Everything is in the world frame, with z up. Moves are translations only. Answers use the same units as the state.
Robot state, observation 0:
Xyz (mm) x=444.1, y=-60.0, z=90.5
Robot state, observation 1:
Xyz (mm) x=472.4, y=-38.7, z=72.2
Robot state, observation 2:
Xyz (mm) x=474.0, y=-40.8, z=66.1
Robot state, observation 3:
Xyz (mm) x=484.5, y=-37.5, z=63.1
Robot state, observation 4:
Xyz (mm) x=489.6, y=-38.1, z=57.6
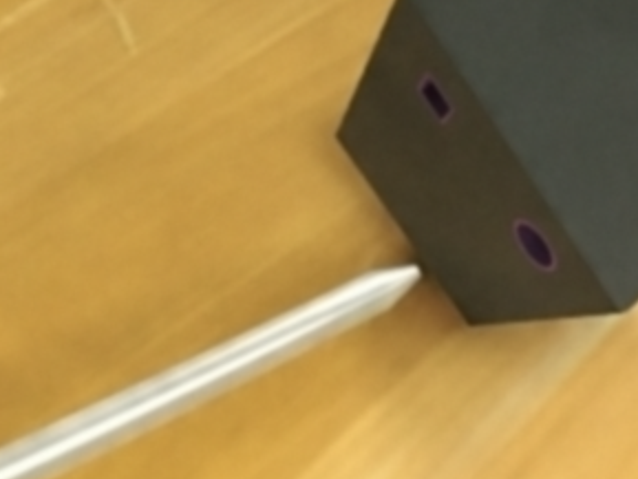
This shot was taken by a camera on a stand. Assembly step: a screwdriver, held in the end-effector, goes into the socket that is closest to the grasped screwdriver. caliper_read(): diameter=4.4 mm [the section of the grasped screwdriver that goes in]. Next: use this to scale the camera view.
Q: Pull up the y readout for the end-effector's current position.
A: -38.1
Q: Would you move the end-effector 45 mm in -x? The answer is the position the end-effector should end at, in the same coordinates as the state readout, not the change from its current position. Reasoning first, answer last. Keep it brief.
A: Now at x=489.6, y=-38.1, z=57.6
Move by x=-45.0, y=0.0, z=0.0
x: 489.6 - 45.0 = 444.6
y: -38.1 + 0.0 = -38.1
z: 57.6 + 0.0 = 57.6
Answer: x=444.6, y=-38.1, z=57.6
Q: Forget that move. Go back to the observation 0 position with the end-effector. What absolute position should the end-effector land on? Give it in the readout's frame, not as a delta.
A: x=444.1, y=-60.0, z=90.5
